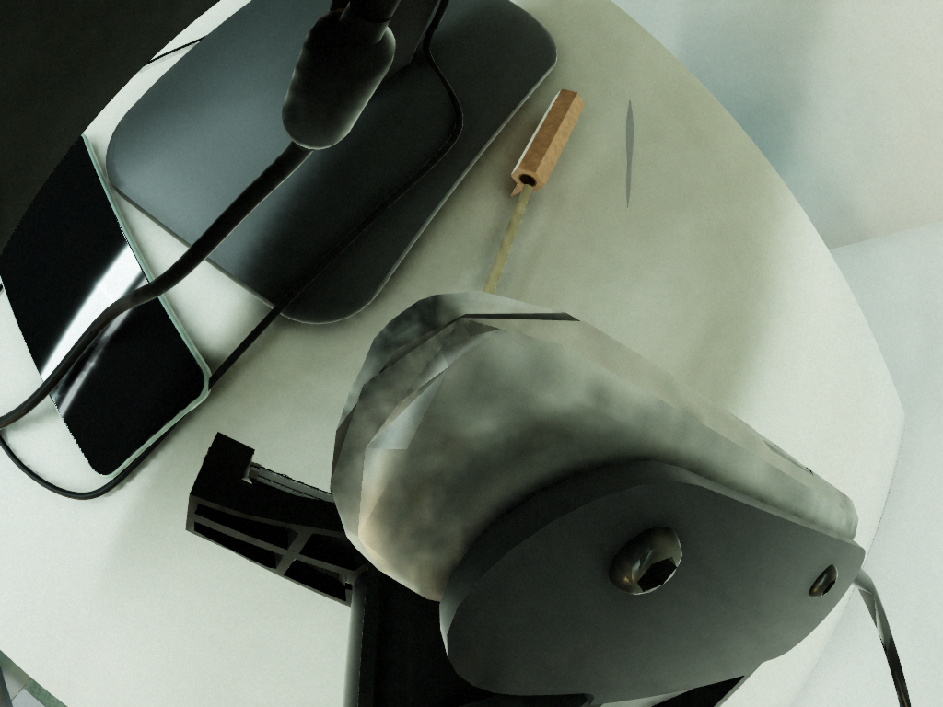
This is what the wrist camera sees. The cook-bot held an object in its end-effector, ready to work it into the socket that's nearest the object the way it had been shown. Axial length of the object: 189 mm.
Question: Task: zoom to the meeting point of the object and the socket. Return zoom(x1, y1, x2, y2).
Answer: zoom(480, 150, 580, 250)
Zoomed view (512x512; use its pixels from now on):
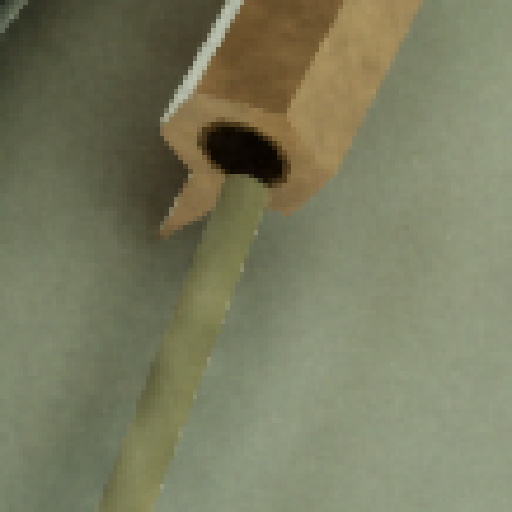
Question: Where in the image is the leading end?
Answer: [247, 187]
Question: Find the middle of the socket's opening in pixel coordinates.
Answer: [244, 154]
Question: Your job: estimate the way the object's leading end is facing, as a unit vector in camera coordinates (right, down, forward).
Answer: [0.35, -0.93, 0.11]
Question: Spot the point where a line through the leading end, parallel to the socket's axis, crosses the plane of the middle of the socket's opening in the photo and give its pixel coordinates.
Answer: [258, 166]
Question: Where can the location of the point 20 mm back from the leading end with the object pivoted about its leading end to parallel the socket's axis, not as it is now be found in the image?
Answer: [159, 357]
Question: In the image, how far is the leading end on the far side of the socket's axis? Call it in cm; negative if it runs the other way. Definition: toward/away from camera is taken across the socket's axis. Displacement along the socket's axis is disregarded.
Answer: 0.06
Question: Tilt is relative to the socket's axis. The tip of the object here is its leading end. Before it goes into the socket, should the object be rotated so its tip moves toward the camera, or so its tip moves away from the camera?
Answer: It should be rotated so its tip moves away from the camera.
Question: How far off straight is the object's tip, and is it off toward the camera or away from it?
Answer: 5°, toward the camera
